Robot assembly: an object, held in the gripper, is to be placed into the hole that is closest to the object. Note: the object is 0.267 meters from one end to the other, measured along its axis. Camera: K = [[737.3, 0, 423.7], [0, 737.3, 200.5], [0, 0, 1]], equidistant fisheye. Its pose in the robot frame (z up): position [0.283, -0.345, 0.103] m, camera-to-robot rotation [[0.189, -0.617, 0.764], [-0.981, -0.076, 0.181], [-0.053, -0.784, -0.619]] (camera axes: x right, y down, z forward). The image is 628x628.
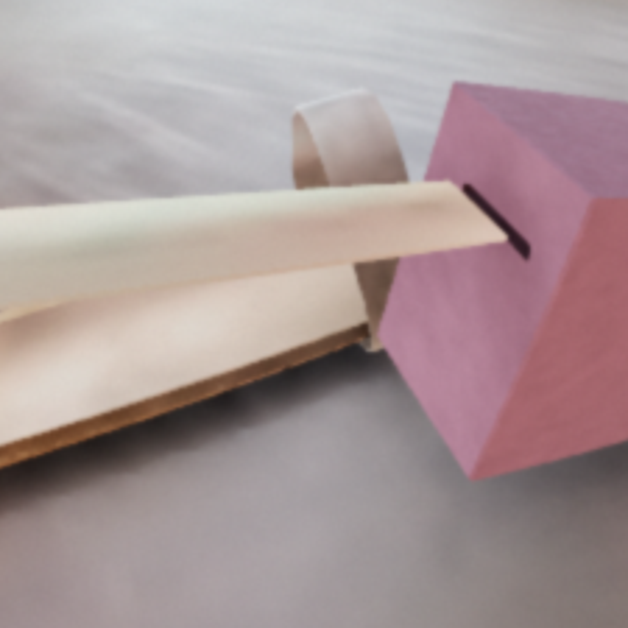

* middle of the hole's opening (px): [495, 217]
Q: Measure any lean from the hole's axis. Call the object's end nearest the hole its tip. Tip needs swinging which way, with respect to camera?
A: Away from the camera.
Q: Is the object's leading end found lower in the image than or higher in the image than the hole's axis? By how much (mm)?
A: 0.9 mm higher
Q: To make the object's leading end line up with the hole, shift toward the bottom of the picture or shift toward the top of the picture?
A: down
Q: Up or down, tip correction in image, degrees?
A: Down 5°
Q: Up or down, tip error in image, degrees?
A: Up 5°
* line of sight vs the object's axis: 58°
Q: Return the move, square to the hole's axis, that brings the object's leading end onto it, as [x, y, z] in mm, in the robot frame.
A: [0.2, 0.8, -1.4]
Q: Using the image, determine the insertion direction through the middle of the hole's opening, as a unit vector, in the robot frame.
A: [0.55, -0.75, -0.37]
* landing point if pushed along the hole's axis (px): [502, 209]
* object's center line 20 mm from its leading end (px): [301, 225]
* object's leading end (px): [477, 209]
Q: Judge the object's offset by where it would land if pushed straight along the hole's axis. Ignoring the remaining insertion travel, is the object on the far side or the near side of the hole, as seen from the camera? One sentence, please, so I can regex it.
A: It is on the near side.
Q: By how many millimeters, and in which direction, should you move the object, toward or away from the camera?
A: 1.4 mm away from the camera
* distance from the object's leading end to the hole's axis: 1.7 mm
